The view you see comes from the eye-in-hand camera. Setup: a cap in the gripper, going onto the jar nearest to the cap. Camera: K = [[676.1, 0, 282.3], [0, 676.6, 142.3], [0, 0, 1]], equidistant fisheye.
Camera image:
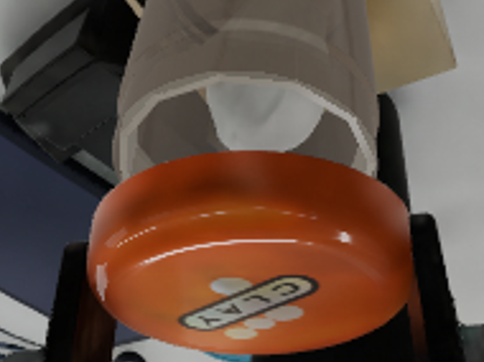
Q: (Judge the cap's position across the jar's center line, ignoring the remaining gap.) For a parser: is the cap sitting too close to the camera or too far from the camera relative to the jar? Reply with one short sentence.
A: It is too close to the camera.
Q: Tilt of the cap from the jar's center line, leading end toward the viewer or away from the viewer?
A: Toward
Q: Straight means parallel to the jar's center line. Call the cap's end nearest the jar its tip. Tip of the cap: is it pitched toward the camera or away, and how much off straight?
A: Toward, 6°
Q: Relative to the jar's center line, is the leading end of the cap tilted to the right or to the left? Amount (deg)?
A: Left, 3°
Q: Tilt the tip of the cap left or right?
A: Right
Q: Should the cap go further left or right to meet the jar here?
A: left
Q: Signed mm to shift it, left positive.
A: 2.8 mm
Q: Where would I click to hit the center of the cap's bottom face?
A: (252, 244)
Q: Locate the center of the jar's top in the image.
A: (245, 173)
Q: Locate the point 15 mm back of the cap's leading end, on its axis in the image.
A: (252, 304)
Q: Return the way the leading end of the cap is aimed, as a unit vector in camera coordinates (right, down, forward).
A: [-0.02, -0.79, 0.61]
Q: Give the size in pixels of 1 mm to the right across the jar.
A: 4.0
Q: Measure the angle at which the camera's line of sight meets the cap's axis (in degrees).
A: 61°
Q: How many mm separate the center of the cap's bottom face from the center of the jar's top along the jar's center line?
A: 23.4 mm
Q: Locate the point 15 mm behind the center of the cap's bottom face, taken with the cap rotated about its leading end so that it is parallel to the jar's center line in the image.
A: (249, 301)
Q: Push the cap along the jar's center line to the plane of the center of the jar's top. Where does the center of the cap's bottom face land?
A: (257, 166)
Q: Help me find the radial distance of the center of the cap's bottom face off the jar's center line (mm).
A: 4.1 mm
